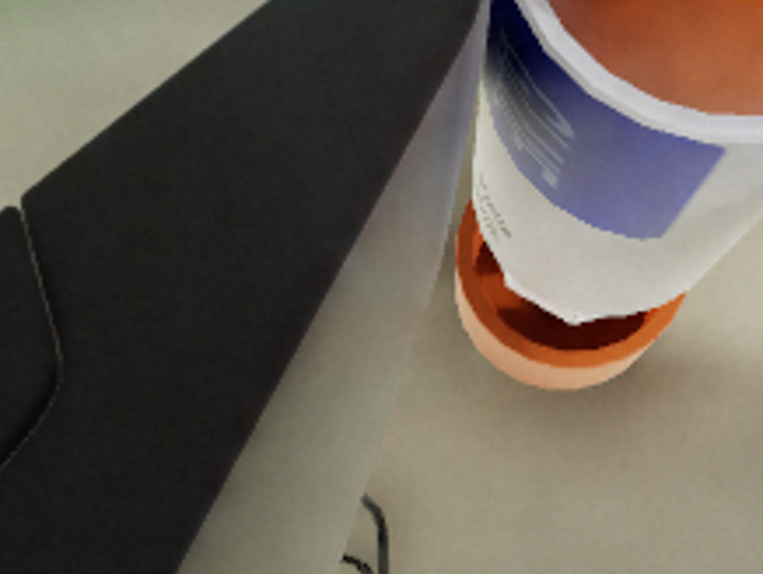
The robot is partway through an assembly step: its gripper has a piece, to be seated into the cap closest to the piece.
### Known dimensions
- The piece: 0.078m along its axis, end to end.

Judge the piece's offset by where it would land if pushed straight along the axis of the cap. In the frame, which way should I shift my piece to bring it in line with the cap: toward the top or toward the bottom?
bottom
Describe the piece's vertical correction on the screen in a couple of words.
Move it down
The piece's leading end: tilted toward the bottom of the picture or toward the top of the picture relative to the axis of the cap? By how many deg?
0°
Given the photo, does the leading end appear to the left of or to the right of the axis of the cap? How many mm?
0.6 mm right
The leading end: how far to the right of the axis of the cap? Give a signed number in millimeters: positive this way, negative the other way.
0.6
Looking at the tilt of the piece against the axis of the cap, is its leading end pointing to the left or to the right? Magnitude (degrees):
1° left
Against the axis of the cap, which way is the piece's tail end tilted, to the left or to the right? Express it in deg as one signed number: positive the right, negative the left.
1
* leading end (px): [583, 232]
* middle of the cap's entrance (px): [574, 253]
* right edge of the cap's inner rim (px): [676, 256]
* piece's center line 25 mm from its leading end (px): [618, 158]
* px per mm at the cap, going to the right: 11.1
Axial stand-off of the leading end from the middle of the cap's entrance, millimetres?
Can't tell exactly when looking along the axis: roughly 0 to 11 mm. A look from the side would settle it.
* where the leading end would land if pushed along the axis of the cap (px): [581, 238]
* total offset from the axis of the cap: 1.6 mm
